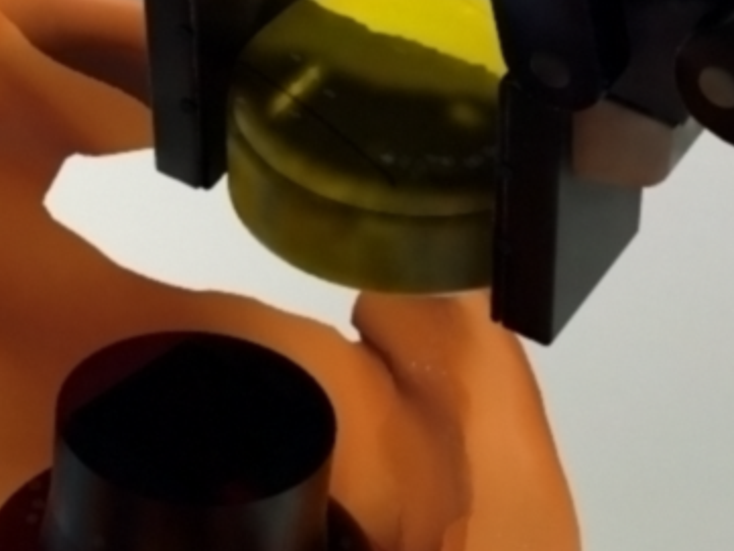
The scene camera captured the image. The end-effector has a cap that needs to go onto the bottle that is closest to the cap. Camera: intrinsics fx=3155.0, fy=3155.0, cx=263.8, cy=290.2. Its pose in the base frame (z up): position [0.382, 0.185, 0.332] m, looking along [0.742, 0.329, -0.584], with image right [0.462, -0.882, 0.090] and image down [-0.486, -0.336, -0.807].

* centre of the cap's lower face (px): (404, 184)
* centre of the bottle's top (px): (196, 415)
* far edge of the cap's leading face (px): (412, 82)
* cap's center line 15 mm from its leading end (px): (414, 75)
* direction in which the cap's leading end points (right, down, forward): [-0.05, 0.77, 0.63]
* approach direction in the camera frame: [-0.09, 0.81, 0.58]
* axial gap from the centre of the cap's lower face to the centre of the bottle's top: 30 mm
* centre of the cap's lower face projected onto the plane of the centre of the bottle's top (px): (375, 394)
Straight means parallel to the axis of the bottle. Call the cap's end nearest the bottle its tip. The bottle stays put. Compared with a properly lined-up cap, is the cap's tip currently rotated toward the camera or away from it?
The tip is rotated 3.5° away from the camera.
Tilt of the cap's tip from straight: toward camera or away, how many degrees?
Away, 3.5°
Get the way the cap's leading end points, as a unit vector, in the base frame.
[0.07, -0.01, -1.00]
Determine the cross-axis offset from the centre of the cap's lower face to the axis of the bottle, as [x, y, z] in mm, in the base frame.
[-15.4, 15.6, 0.0]
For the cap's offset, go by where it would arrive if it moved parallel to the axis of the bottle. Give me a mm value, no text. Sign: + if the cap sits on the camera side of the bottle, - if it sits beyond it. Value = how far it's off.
-8
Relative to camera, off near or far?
Far
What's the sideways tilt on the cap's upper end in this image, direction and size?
Left, 2.1°
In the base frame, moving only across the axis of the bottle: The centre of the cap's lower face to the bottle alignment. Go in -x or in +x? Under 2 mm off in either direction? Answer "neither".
-x
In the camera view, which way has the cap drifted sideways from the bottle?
To the right
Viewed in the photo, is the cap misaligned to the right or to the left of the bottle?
Right
